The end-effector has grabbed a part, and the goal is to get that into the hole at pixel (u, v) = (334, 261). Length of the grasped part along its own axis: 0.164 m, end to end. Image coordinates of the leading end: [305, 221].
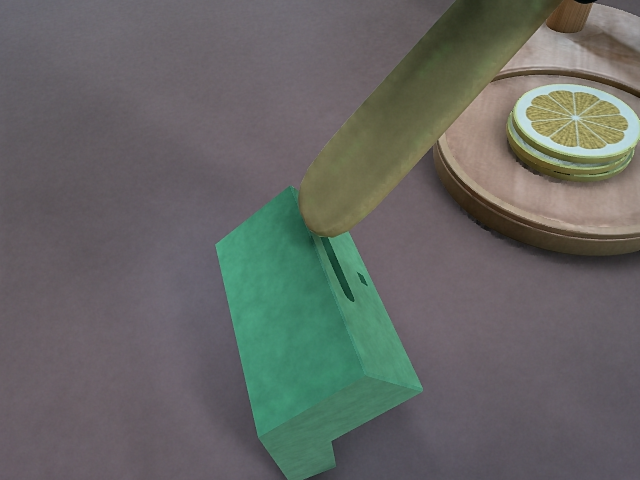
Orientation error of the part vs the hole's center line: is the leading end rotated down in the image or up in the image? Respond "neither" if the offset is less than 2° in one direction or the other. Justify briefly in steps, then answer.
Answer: Leading end at [305, 221]
50 mm back along its center line: [455, 55]
If it were straight, that would be at [480, 89]
The difference has a component of 39.8 px up in the image
At about 4.72 px/mm, that's 39.8 / 4.72 = 8.4 mm
Its back end leans asin(8.4 / 50) = 10° that way, so its leading end points down in the image
=> down
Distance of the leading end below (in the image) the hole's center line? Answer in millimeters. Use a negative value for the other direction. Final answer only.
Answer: -12.9
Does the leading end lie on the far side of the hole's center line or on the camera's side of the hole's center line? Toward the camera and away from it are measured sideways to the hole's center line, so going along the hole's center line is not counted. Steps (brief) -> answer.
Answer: Leading end at [305, 221], hole at [334, 261]
Gap along the axis ≈ 2.2 mm
Pushed straight in, it lands at [298, 226]
Its miss has a component of 8.3 px towards the camera
Scale that way ≈ 1.2 px/mm
Offset = 8.3 / 1.2 = 6.9 mm
=> camera's side
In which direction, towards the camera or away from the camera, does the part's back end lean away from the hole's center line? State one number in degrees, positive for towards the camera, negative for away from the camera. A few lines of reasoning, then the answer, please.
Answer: If it were straight, the part would be seen about 72° from end-on
It's seen about 67° from end-on
Its back end leans 72 - 67 = 5° towards the camera, so its leading end points away from the camera
=> +5
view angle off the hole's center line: 72°
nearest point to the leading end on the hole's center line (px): [340, 257]
